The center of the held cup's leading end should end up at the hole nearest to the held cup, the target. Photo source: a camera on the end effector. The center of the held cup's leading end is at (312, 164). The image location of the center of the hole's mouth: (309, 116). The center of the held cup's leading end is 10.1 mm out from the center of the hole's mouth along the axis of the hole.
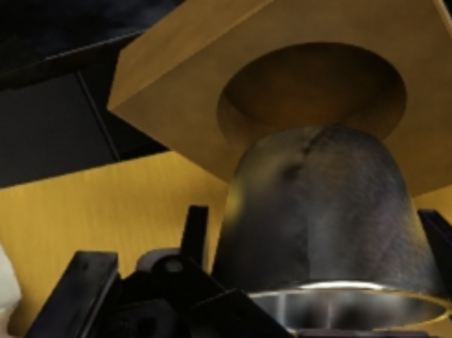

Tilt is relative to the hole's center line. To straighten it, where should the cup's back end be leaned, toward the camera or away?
It should be leaned toward the camera.

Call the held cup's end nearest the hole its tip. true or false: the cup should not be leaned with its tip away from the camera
false

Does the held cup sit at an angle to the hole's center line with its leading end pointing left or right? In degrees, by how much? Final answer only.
Right, 2°

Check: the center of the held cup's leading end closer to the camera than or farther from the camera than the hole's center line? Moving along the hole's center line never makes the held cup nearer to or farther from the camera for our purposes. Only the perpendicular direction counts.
Farther

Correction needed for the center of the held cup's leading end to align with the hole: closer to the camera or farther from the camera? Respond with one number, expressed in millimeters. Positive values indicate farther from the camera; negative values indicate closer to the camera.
-16.1
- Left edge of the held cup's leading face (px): (240, 169)
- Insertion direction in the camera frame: [-0.01, -0.83, 0.56]
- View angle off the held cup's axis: 62°
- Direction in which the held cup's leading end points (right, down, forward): [0.01, -0.89, 0.46]
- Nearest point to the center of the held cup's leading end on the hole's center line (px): (312, 138)
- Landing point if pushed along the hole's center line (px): (310, 143)
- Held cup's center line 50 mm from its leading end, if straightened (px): (326, 293)
